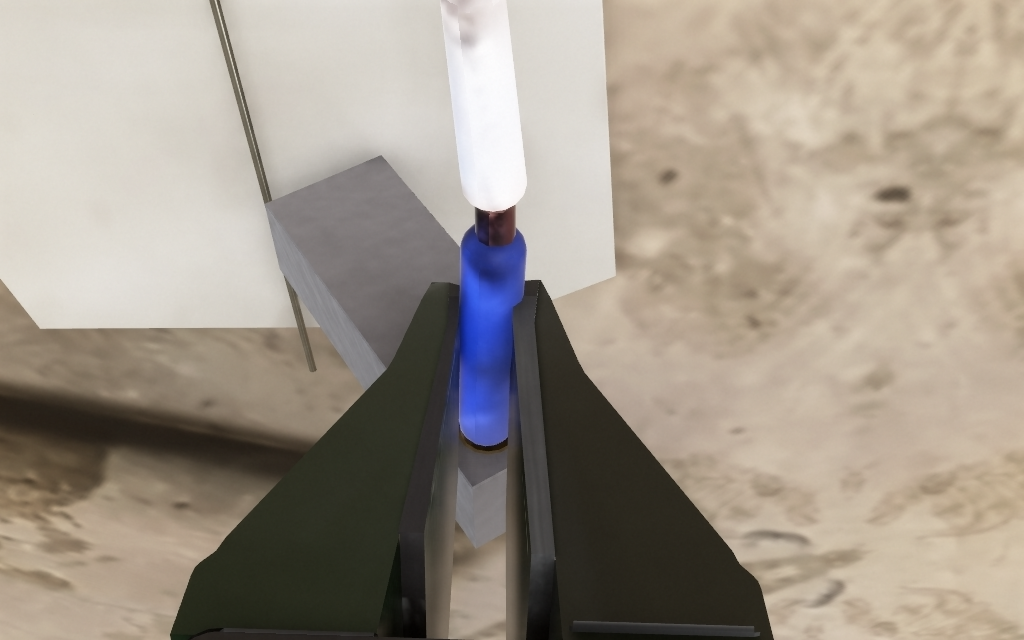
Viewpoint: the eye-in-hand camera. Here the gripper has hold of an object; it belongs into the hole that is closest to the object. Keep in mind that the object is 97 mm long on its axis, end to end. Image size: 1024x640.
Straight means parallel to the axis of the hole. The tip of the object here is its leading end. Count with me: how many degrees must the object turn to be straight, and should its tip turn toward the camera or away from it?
2.0 degrees, toward the camera.
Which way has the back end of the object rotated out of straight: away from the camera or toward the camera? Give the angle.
Toward the camera, 2.0°
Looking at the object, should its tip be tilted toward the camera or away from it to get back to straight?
toward
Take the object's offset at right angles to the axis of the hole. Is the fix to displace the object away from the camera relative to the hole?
Yes
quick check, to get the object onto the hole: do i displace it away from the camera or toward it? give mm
away from the camera, 4.5 mm
